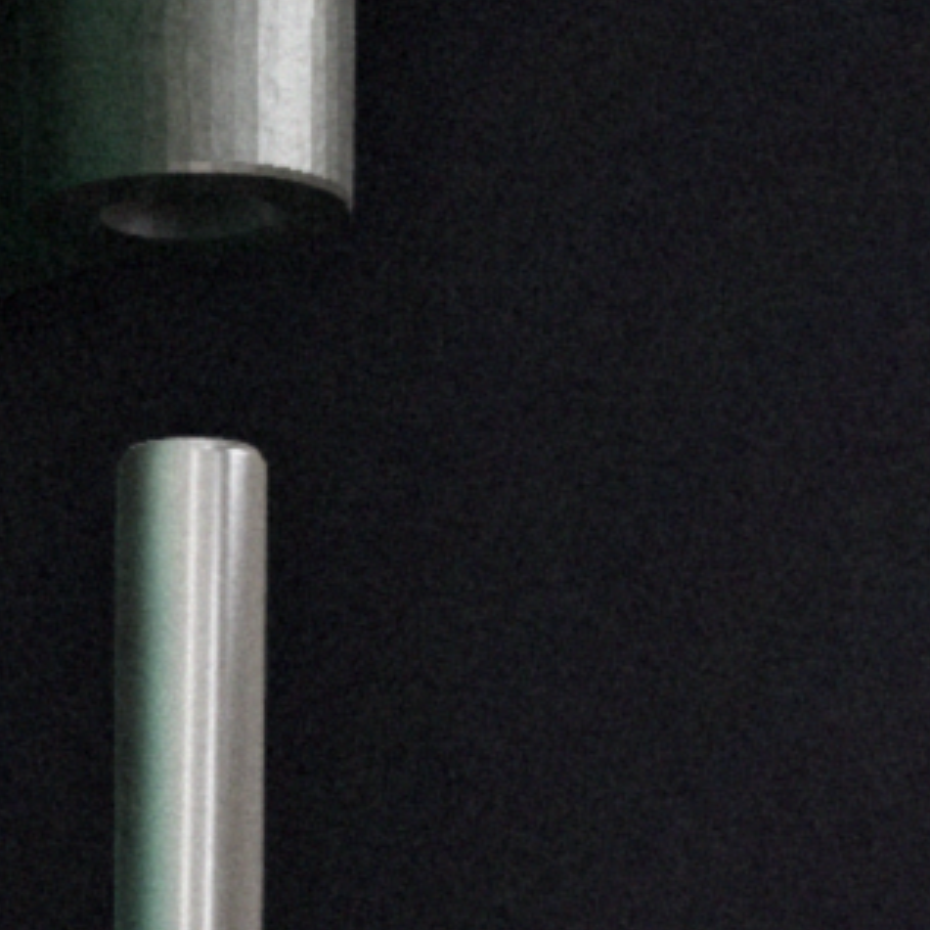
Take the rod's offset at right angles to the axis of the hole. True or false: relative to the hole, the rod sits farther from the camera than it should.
False
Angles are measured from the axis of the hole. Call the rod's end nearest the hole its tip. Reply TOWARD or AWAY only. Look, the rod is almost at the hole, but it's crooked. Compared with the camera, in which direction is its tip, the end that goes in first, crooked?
AWAY
